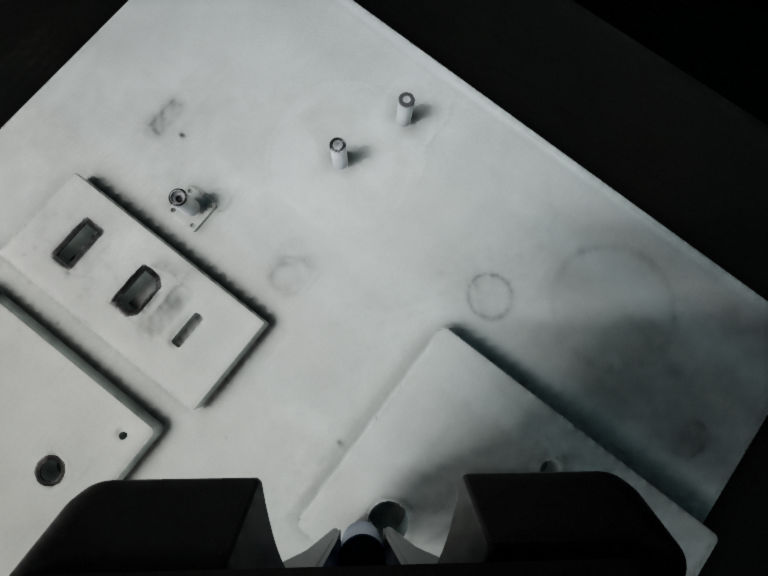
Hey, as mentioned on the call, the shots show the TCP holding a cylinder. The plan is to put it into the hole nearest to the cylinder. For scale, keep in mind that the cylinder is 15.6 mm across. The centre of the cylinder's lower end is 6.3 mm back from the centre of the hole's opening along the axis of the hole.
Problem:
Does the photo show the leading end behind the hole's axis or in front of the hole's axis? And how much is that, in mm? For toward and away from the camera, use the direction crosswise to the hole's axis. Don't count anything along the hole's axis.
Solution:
behind, 4.3 mm
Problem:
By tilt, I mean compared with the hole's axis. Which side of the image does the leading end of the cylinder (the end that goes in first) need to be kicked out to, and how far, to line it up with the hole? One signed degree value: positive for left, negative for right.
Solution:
-2°
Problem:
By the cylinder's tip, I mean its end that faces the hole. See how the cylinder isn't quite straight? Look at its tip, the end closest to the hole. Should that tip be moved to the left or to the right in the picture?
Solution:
Right
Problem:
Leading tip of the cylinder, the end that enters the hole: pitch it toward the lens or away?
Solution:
Toward the lens
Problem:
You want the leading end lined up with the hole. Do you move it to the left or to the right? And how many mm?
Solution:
right, 11.5 mm
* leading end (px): (360, 542)
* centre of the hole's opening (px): (387, 523)
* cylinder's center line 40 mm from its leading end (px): (361, 559)
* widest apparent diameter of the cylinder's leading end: 45 px
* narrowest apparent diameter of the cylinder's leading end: 38 px
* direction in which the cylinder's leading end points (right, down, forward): [-0.06, 0.42, 0.91]
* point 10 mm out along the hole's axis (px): (389, 533)
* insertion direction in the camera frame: [-0.04, 0.14, 0.99]
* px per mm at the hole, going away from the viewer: 2.5
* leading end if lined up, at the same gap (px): (388, 529)
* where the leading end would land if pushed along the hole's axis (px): (361, 535)
